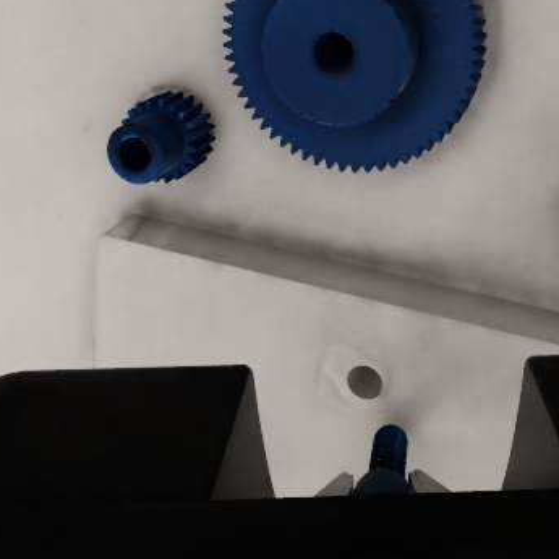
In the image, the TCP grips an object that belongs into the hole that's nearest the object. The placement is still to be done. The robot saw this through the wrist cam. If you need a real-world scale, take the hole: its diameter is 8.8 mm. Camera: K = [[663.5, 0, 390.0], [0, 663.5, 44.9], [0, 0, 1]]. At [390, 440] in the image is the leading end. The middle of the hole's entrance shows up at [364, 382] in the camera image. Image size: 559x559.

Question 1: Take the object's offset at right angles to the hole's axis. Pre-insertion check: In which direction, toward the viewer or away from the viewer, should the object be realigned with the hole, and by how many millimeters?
Toward the viewer, 7.8 mm
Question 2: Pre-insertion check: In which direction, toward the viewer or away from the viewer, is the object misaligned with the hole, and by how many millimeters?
Away from the viewer, 7.8 mm
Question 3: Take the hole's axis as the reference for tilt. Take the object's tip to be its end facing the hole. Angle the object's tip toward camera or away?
toward
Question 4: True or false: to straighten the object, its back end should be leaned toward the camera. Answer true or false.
false
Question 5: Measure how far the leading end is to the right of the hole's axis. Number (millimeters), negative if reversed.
+10.5
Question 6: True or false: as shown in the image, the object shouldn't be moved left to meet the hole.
False
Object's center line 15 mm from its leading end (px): [385, 481]
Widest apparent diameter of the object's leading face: 35 px
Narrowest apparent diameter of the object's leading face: 33 px
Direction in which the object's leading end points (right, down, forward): [0.07, 0.00, 1.00]
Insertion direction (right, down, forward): [0.23, -0.17, 0.96]
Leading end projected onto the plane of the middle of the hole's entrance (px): [395, 426]
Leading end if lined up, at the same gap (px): [359, 395]
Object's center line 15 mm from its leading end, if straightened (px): [375, 491]
